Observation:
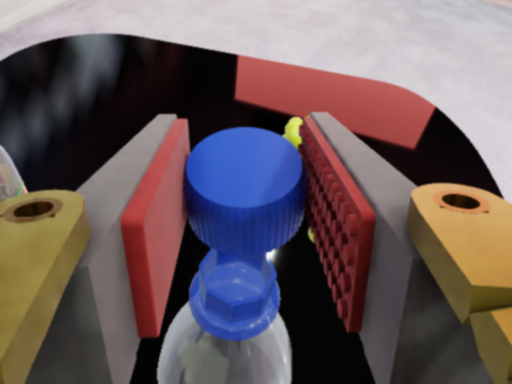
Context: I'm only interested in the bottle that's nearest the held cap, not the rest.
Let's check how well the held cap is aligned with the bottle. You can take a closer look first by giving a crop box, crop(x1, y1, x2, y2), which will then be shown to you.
crop(160, 154, 390, 384)
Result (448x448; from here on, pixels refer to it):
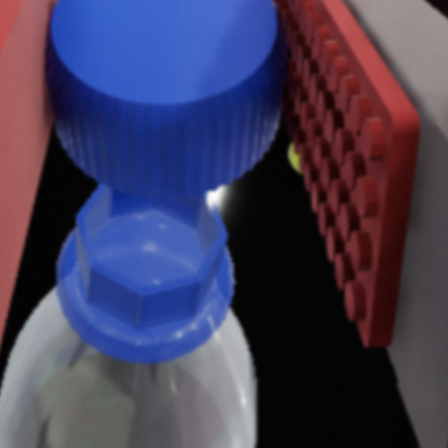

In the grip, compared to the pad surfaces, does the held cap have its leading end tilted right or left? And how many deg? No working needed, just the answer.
1 degree right

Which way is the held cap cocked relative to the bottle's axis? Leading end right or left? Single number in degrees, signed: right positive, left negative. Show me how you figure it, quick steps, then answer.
Leading end at (167, 104)
10 mm back along its center line: (165, 53)
If it were straight, that would be at (173, 53)
The difference has a component of 8.2 px left
At about 7.96 px/mm, that's 8.2 / 7.96 = 1.0 mm
Its top leans asin(1.0 / 10) = 6° that way, so its leading end points right
Answer: 6
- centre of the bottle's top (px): (152, 225)
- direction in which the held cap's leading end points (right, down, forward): [0.00, 0.68, 0.74]
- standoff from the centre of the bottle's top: 31.2 mm
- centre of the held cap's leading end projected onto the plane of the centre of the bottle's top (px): (151, 226)
